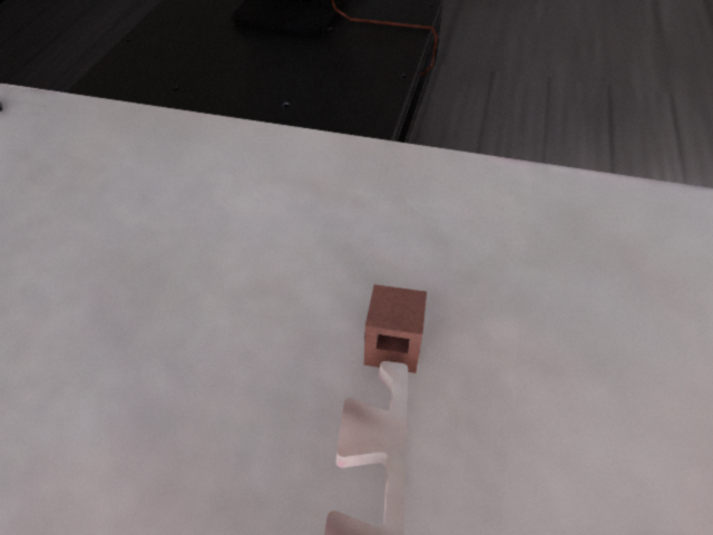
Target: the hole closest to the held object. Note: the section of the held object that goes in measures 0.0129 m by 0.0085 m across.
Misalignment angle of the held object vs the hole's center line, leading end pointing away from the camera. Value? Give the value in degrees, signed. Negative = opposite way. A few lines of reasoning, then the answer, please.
If it were straight, the held object would be seen about 55° from end-on
It's seen about 52° from end-on
Its rear end leans 55 - 52 = 3° toward the camera, so its leading end points away from the camera
So: 3
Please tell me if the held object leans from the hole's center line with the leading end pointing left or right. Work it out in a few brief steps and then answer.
Leading end at (393, 367)
50 mm back along its center line: (387, 470)
If it were straight, that would be at (377, 472)
The difference has a component of 9.4 px right
At about 2.57 px/mm, that's 9.4 / 2.57 = 3.7 mm
Its rear end leans asin(3.7 / 50) = 4° that way, so its leading end points left
So: left
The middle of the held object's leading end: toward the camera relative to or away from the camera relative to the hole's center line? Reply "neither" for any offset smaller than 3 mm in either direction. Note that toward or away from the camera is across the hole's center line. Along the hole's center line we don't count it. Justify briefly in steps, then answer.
Leading end at (393, 367), hole at (392, 343)
Gap along the axis ≈ 6.5 mm
Pushed straight in, it lands at (394, 356)
Its miss has a component of 12.3 px away from the camera
Scale that way ≈ 1.29 px/mm
Offset = 12.3 / 1.29 = 9.5 mm
So: away
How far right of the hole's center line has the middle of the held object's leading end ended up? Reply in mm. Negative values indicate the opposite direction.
2.0
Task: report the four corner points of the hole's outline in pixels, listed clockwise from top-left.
(376, 334), (409, 339), (407, 353), (375, 348)
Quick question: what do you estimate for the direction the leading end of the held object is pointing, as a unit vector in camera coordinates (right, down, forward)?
[0.10, -0.63, 0.77]
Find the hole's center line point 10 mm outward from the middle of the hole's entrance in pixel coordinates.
(389, 361)
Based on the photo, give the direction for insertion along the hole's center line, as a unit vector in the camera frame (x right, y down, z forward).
[0.18, -0.67, 0.72]
